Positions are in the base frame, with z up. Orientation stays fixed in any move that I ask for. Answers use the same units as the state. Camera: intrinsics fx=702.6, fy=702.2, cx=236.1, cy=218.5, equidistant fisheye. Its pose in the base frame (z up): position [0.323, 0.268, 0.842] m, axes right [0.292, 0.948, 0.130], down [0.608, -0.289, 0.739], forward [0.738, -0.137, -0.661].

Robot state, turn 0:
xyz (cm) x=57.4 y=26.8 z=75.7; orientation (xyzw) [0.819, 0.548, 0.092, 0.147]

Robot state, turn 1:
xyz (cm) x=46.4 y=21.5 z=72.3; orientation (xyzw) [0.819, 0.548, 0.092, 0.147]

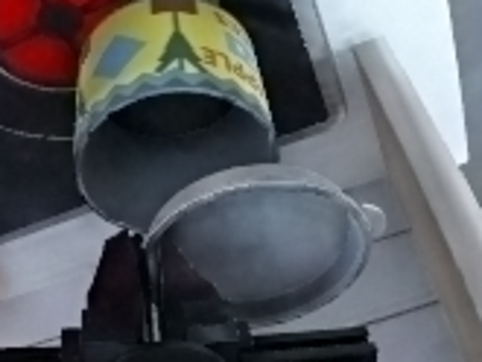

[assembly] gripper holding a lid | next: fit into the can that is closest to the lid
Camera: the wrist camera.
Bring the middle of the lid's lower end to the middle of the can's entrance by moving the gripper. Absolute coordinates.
x=45.7 y=19.8 z=69.4

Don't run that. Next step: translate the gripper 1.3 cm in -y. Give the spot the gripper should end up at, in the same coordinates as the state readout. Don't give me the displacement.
x=46.4 y=20.2 z=72.3

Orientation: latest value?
[0.819, 0.548, 0.092, 0.147]
